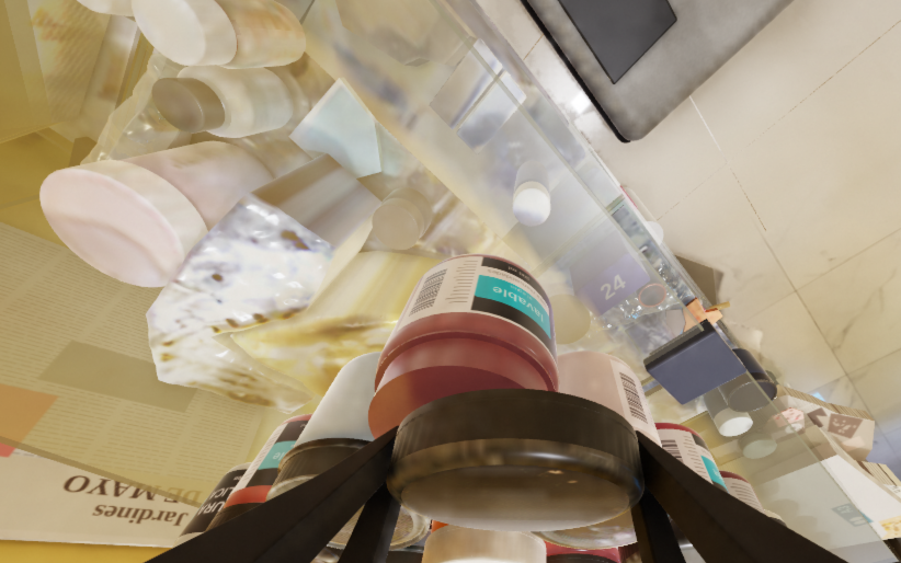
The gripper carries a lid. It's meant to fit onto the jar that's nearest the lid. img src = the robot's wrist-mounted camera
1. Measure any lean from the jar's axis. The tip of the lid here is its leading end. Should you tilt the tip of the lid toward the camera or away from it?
away
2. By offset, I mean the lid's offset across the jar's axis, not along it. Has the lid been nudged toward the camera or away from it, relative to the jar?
Toward it
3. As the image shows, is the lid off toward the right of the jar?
Yes
